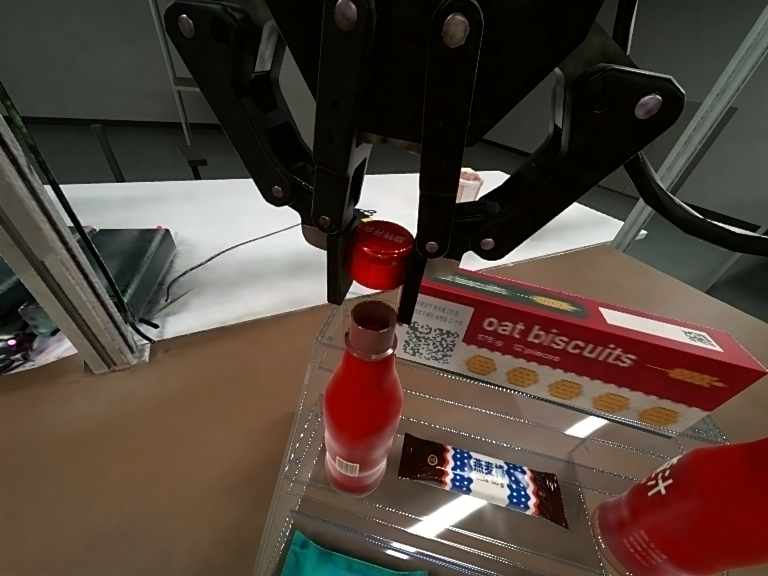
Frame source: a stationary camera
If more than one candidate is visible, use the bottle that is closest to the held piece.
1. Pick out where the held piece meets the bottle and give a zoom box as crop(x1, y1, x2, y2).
crop(310, 190, 490, 370)
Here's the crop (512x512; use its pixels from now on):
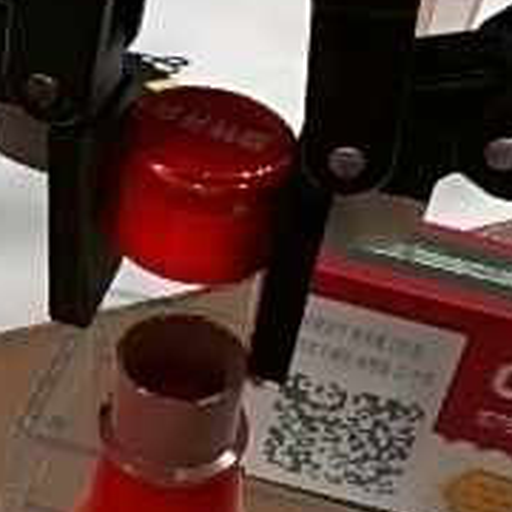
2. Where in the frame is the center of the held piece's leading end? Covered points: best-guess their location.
(194, 228)
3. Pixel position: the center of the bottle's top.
(182, 354)
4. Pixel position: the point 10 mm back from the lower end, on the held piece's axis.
(202, 177)
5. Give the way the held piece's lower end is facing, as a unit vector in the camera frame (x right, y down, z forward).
[-0.13, 0.74, 0.66]
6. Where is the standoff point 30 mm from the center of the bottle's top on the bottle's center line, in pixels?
(200, 211)
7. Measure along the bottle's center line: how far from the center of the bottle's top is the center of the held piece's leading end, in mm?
24.7 mm
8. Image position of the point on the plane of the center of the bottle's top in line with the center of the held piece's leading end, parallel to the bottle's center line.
(181, 342)
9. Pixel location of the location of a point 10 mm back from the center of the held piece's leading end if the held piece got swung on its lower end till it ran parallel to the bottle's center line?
(201, 174)
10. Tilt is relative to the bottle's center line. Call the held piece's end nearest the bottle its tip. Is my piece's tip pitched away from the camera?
Yes.
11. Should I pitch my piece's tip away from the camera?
No.
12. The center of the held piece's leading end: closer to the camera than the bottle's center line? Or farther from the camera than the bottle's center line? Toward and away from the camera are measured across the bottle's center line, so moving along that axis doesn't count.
Farther
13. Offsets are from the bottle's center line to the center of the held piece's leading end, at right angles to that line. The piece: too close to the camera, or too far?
Too far
